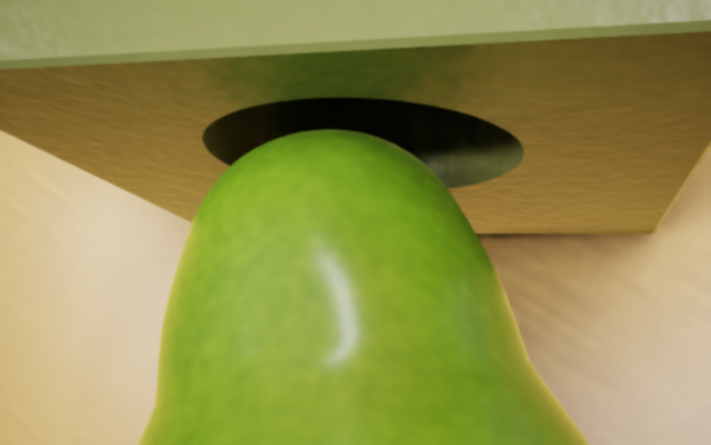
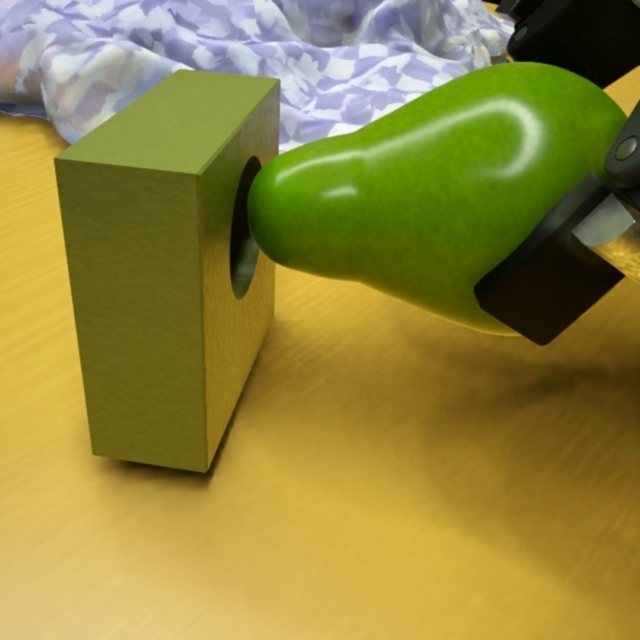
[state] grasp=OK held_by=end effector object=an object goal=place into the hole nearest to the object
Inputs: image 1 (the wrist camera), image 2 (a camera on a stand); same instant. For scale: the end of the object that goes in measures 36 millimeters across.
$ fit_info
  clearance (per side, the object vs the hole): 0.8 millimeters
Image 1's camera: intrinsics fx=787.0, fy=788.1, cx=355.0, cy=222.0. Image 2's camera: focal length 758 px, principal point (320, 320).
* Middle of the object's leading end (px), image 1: (311, 147)
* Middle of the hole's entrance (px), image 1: (361, 154)
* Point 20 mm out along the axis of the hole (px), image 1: (353, 322)
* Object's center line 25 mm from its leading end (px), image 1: (340, 369)
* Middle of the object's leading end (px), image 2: (248, 212)
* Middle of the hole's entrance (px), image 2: (248, 228)
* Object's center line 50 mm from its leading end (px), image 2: (443, 206)
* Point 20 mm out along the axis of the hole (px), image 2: (323, 237)
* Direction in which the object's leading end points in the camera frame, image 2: [-1.00, 0.04, -0.03]
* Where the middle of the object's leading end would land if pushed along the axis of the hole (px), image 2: (244, 212)
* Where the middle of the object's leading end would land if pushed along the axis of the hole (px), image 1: (312, 139)

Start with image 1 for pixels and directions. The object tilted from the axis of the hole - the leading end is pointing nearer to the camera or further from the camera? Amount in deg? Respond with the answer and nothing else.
Further, 7°

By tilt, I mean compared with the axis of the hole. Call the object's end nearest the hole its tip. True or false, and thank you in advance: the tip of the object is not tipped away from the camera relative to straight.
False

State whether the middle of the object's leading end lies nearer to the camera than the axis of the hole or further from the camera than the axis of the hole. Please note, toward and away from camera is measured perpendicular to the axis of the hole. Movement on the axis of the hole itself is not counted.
Nearer

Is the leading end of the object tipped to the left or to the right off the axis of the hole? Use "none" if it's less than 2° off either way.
Left

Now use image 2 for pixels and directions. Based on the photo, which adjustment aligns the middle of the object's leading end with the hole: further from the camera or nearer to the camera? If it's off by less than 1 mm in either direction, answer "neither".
Further
